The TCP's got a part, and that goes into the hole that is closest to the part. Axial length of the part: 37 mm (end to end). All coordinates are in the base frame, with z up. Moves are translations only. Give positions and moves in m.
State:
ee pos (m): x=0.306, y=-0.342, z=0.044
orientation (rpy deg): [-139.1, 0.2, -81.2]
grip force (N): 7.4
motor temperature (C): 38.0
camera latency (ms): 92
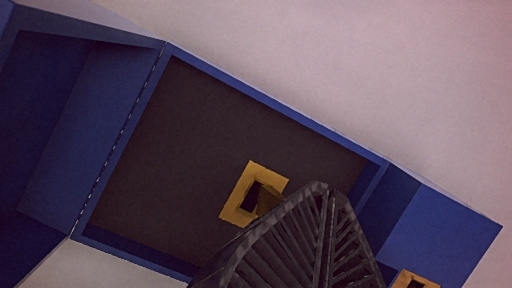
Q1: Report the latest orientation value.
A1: [-139.1, 0.2, -81.2]
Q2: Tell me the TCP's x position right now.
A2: 0.306 m
